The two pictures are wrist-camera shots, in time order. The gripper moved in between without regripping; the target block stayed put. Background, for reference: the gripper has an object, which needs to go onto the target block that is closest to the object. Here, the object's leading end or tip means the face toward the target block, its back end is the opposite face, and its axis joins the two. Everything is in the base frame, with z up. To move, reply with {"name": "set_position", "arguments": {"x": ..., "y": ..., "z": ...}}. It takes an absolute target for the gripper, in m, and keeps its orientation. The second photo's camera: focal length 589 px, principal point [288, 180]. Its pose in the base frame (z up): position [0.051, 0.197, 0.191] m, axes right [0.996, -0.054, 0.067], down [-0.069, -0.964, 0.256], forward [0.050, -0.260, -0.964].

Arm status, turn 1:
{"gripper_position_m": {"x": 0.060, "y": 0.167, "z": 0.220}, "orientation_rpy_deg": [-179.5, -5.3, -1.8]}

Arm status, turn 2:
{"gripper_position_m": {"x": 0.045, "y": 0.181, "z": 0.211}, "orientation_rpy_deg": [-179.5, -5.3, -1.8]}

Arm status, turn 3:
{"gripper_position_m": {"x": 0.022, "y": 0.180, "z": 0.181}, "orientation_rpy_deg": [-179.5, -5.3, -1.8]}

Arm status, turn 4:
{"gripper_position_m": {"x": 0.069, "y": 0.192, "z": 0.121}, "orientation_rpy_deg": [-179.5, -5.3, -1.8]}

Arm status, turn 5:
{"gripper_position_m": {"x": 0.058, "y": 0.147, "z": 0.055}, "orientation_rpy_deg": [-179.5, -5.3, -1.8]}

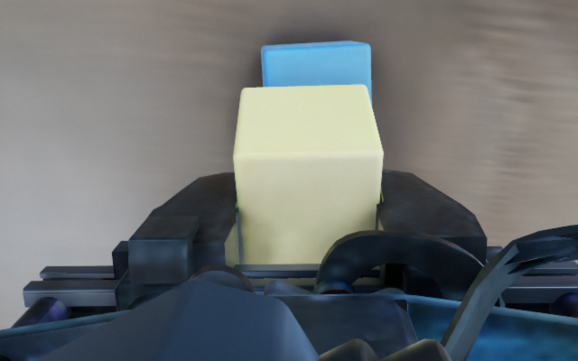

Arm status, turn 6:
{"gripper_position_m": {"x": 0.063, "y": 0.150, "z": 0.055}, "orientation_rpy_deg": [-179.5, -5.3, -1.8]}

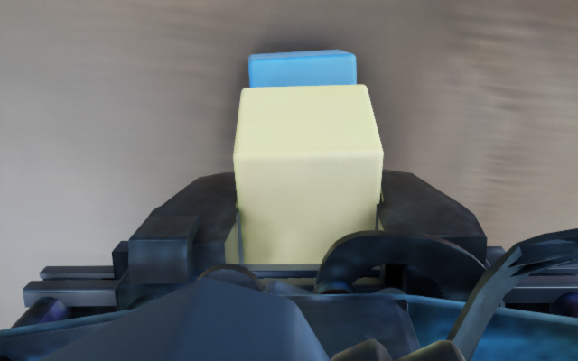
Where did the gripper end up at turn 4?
{"x": 0.069, "y": 0.192, "z": 0.121}
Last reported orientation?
[-179.5, -5.3, -1.8]
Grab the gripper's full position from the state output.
{"x": 0.063, "y": 0.150, "z": 0.055}
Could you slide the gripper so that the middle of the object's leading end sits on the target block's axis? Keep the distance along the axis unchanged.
{"name": "set_position", "arguments": {"x": 0.065, "y": 0.153, "z": 0.055}}
